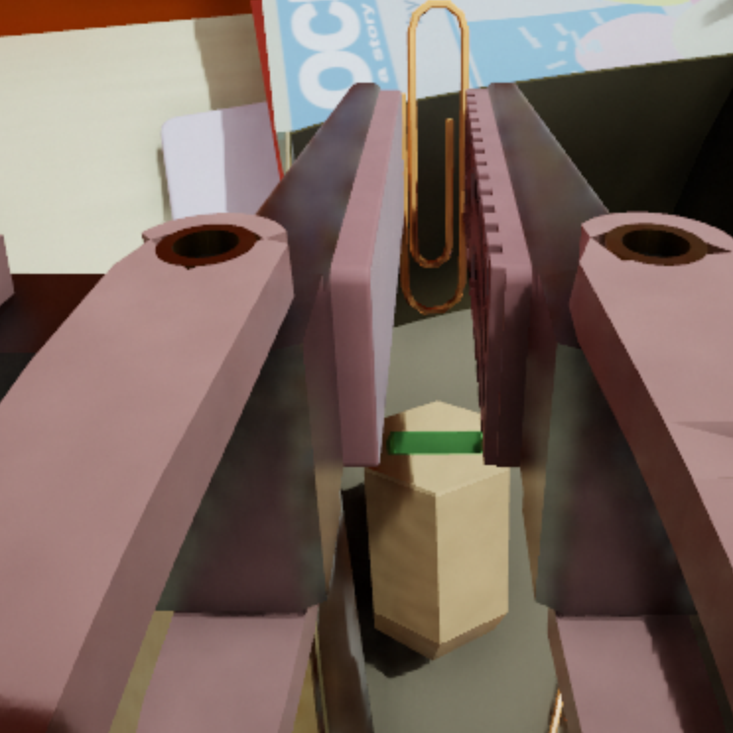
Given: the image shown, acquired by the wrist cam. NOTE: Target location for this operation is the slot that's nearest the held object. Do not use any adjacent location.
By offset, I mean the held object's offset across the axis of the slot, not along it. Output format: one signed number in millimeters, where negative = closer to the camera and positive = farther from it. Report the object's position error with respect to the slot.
3.2
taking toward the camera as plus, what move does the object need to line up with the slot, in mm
+3.2 mm
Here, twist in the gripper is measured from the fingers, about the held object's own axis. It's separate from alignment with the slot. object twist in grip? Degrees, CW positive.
-12°
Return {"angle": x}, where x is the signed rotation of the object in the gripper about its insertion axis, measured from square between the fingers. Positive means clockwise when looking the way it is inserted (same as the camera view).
{"angle": -12}
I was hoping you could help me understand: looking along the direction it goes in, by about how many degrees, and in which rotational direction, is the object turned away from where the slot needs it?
12° counterclockwise
